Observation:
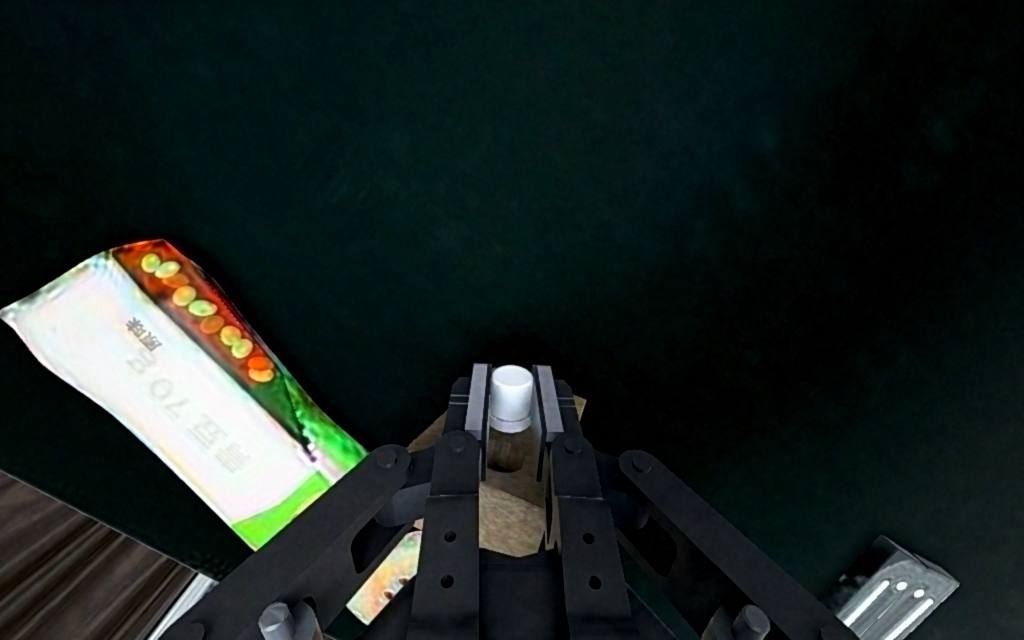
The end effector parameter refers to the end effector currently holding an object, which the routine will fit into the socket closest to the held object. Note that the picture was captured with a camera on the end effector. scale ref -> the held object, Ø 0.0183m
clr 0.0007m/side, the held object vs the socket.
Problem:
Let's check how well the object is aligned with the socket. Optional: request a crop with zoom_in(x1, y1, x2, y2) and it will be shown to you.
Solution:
zoom_in(420, 330, 590, 500)
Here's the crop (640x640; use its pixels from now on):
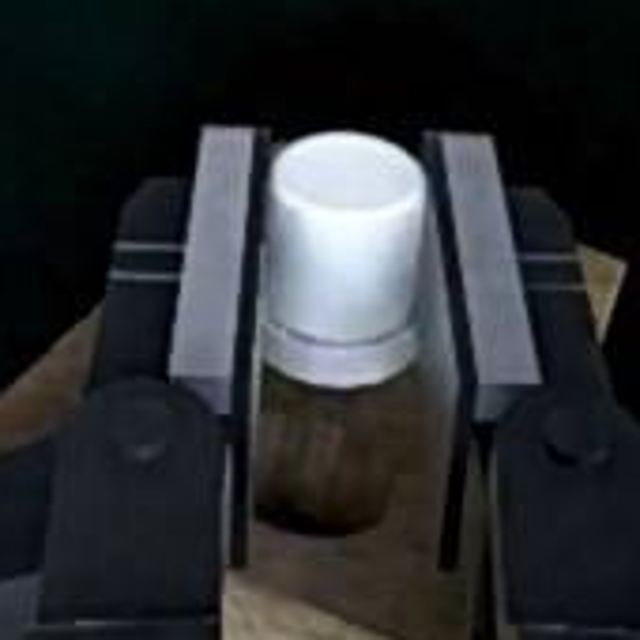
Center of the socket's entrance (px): (299, 471)
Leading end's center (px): (334, 327)
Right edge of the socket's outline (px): (396, 499)
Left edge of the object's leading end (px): (246, 312)
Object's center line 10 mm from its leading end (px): (341, 247)
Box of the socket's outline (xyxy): [201, 412, 396, 537]
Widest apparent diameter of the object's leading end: 180 px
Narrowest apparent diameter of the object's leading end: 117 px
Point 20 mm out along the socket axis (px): (347, 294)
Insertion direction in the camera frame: [-0.24, 0.93, 0.27]
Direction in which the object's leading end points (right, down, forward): [-0.07, 0.90, 0.44]
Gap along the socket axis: 12.1 mm
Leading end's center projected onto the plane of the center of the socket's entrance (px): (307, 428)
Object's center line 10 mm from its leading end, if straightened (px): (358, 240)
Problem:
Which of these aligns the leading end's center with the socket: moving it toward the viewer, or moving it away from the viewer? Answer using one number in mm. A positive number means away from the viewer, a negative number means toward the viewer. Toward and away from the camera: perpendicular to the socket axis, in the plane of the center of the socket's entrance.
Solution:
-7.7
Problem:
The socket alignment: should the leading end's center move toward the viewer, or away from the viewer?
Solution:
Toward
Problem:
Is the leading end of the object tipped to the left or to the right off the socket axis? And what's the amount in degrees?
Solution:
8 degrees right
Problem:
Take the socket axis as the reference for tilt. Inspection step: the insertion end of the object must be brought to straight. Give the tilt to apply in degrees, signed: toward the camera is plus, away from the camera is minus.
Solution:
11°
